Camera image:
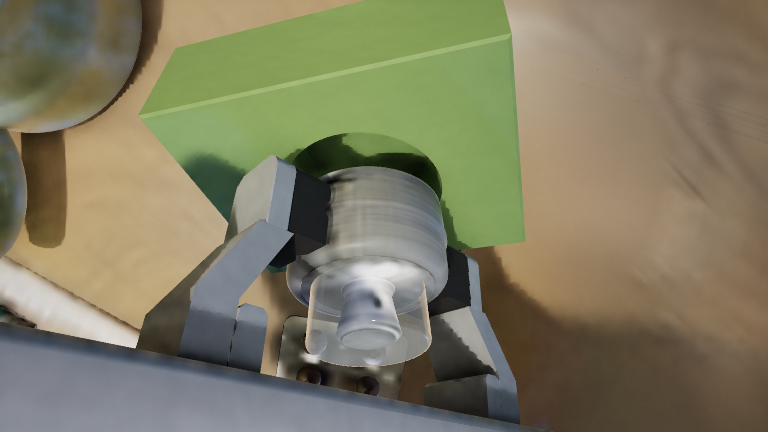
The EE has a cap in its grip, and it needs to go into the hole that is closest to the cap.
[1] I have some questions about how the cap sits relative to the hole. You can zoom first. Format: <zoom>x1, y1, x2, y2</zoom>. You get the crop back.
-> <zoom>230, 82, 580, 432</zoom>
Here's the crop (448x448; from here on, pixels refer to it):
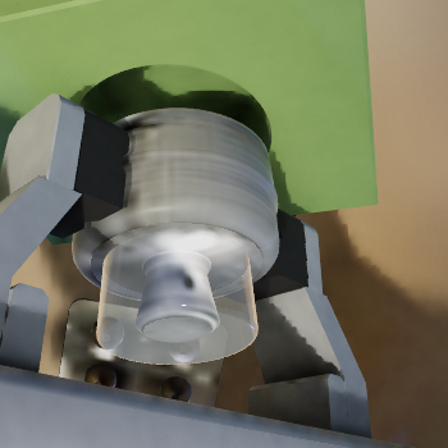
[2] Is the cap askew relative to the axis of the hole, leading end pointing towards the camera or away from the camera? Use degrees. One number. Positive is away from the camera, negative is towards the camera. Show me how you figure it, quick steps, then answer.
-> Leading end at (175, 167)
30 mm back along its center line: (178, 300)
If it were straight, that would be at (166, 295)
The difference has a component of 4.5 px away from the camera
At about 2.56 px/mm, that's 4.5 / 2.56 = 1.8 mm
Its rear end leans asin(1.8 / 30) = 3° that way, so its leading end points towards the camera
So: -3
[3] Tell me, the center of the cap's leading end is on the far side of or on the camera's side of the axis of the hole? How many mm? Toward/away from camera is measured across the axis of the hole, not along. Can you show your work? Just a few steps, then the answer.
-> Leading end at (175, 167), hole at (172, 140)
Gap along the axis ≈ 4.6 mm
Pushed straight in, it lands at (176, 150)
Its miss has a component of 10.3 px away from the camera
Scale that way ≈ 3.08 px/mm
Offset = 10.3 / 3.08 = 3.3 mm
So: Far side, 3.3 mm
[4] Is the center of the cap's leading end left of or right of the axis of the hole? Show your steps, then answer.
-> Leading end at (175, 167), hole at (172, 140)
Gap along the axis ≈ 4.6 mm
Pushed straight in, it lands at (176, 150)
Its miss has a component of 4.9 px right
Scale that way ≈ 4.67 px/mm
Offset = 4.9 / 4.67 = 1.0 mm
So: Right
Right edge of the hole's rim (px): (270, 147)
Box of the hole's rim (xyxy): [73, 64, 271, 198]
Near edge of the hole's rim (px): (177, 64)
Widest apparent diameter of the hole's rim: 199 px
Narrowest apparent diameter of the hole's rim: 133 px
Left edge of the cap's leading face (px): (80, 166)
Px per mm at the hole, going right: 4.7
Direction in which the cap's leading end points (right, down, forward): [-0.04, -0.82, 0.58]
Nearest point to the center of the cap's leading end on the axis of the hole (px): (170, 156)
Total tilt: 6 degrees
